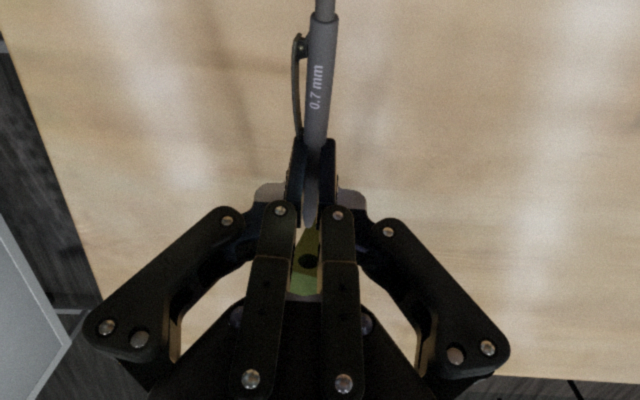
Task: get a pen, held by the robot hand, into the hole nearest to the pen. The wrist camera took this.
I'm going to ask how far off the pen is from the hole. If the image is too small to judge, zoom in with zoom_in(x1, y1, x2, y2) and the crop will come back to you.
zoom_in(230, 140, 370, 280)
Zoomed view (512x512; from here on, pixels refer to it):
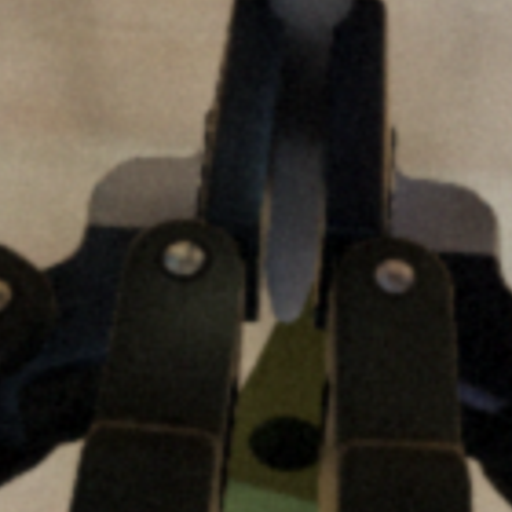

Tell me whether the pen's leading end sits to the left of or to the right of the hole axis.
Left

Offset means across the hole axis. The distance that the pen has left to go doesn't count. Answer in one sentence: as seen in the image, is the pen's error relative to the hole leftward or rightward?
Its error is leftward.

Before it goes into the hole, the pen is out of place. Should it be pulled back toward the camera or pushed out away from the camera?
Pulled back

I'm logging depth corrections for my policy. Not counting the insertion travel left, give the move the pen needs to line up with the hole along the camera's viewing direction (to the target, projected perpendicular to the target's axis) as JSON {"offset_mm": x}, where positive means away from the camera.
{"offset_mm": -7.5}

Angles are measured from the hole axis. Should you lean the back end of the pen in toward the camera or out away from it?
away
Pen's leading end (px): [286, 313]
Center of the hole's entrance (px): [287, 443]
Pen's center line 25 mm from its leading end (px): [291, 226]
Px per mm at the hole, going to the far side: 4.2
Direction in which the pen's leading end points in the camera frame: [-0.05, 0.57, 0.82]
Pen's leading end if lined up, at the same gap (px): [295, 343]
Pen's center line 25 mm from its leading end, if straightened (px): [296, 186]
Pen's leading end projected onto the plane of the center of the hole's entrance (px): [278, 412]
